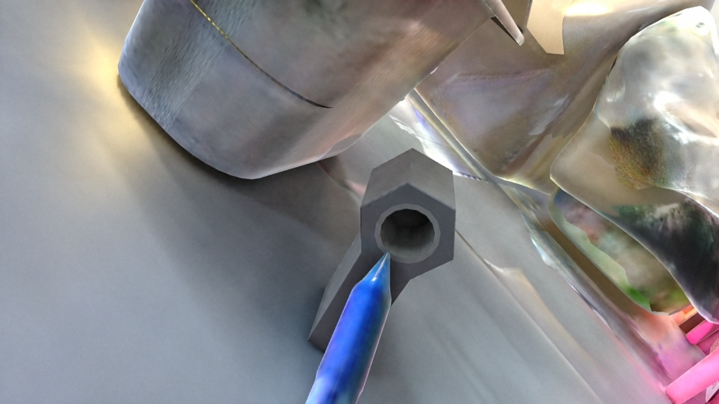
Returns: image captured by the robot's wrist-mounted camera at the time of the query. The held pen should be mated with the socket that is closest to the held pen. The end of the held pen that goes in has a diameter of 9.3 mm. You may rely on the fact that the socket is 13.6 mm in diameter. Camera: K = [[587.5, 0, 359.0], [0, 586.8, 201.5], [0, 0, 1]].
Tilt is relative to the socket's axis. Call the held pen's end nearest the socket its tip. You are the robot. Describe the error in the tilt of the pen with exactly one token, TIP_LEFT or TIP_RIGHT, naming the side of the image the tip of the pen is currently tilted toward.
TIP_RIGHT
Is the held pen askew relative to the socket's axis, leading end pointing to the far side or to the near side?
near side
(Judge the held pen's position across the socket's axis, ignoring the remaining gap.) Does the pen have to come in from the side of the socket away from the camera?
Yes
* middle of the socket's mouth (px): (407, 234)
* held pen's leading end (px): (387, 253)
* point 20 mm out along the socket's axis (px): (403, 270)
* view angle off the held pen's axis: 36°
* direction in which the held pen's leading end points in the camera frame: [0.24, -0.48, 0.84]
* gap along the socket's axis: 1.2 mm
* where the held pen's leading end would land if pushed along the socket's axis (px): (388, 251)
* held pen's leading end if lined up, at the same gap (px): (407, 236)
